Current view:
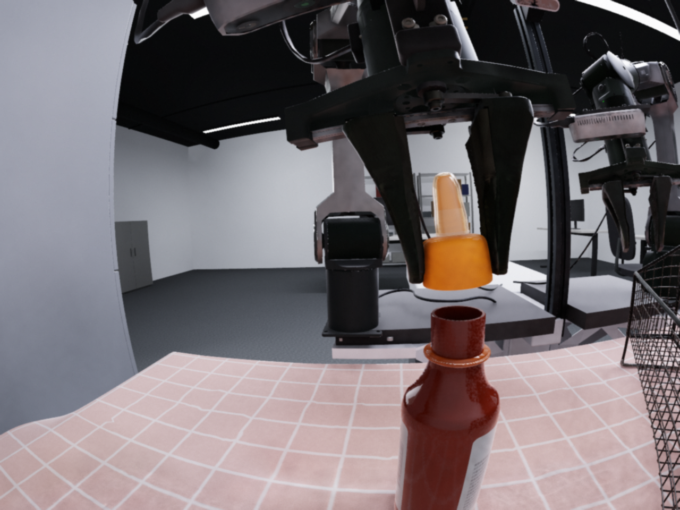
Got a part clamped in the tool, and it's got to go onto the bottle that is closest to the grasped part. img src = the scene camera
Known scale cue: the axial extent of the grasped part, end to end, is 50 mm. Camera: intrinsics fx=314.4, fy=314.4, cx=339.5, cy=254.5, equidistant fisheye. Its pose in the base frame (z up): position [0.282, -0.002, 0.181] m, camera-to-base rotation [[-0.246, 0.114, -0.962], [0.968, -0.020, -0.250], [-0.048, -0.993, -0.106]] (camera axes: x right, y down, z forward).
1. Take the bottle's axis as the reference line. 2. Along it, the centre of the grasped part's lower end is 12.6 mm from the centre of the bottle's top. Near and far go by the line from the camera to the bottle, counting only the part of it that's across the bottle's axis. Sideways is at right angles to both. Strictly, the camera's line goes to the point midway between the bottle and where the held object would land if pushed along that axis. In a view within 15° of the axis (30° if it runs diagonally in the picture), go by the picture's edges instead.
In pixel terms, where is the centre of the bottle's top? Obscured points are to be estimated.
(458, 312)

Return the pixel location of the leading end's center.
(457, 282)

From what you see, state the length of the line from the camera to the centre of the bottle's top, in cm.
14.3 cm

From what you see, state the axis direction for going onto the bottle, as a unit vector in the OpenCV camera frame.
[0.05, 0.99, 0.11]

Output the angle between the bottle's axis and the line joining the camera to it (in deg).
73

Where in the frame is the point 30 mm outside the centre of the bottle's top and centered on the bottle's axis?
(459, 244)

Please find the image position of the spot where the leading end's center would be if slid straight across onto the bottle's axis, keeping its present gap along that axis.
(459, 285)

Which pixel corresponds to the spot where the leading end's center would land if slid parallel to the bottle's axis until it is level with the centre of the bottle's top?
(457, 309)

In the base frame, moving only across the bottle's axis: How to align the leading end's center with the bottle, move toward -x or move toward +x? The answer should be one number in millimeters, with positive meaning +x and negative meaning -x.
5.3

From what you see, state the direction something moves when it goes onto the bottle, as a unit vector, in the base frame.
[0.00, 0.00, -1.00]

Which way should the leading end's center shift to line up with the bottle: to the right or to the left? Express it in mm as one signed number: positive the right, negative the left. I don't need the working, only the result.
0.6

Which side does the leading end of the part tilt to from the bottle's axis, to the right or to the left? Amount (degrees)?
5 deg right

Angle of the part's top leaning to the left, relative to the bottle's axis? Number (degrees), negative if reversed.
5

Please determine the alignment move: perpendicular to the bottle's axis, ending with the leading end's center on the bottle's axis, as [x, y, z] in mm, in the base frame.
[5.3, -0.1, 0.0]

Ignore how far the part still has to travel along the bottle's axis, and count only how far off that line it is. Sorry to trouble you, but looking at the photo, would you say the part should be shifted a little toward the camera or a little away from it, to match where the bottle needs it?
toward
